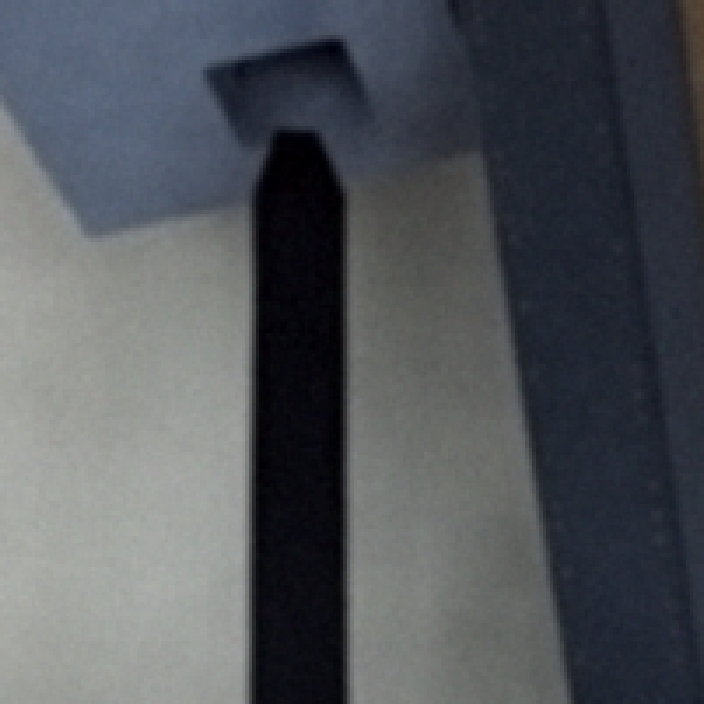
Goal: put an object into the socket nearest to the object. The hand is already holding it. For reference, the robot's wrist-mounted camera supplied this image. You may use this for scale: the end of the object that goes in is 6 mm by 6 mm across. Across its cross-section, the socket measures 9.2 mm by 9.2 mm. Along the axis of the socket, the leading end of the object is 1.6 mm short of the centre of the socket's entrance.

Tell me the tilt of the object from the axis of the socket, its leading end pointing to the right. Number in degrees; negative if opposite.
3.7
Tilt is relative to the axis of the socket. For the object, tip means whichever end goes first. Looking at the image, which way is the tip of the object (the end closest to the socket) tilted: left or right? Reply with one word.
right
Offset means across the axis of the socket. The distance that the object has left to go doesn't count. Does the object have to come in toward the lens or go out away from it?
in
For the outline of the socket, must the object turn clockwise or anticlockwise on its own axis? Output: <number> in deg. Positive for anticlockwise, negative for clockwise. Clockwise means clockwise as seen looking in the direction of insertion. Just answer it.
20.9
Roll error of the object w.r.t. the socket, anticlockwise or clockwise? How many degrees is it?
clockwise, 20.9 degrees
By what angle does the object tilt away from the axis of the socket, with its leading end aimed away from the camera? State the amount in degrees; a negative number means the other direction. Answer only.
5.8
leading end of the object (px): (295, 141)
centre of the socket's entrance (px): (291, 95)
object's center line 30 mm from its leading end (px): (295, 552)
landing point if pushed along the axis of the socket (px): (293, 118)
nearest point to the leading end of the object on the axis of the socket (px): (292, 118)
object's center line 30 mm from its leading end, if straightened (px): (328, 575)
